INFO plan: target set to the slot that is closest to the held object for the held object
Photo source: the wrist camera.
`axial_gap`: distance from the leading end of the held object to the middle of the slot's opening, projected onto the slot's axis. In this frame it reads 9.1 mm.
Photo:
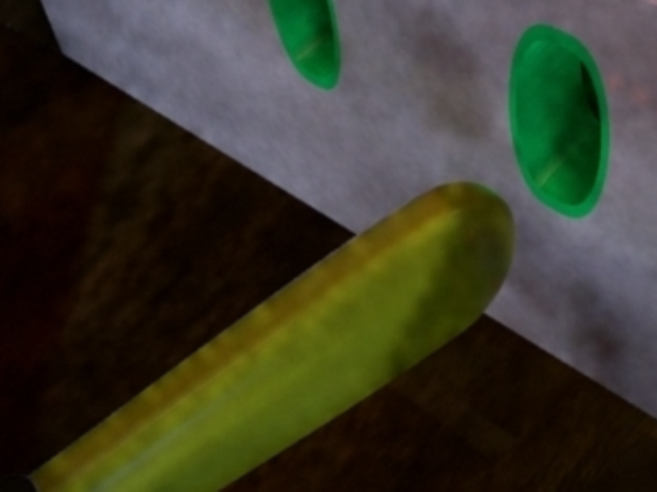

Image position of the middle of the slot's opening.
(557, 127)

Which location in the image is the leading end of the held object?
(509, 219)

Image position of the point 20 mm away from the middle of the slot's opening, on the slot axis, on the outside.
(448, 241)

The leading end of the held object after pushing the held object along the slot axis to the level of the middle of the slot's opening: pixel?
(554, 170)

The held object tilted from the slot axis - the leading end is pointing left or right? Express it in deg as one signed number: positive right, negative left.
+12

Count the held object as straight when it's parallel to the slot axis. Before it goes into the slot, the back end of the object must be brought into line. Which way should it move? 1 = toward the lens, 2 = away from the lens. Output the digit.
1

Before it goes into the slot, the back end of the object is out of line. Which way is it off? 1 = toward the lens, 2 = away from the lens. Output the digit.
2

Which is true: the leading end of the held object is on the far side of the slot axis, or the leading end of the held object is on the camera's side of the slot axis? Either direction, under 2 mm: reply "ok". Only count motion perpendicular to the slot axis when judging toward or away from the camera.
Far side

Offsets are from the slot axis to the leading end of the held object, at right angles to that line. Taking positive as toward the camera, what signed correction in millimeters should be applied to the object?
+6.8 mm
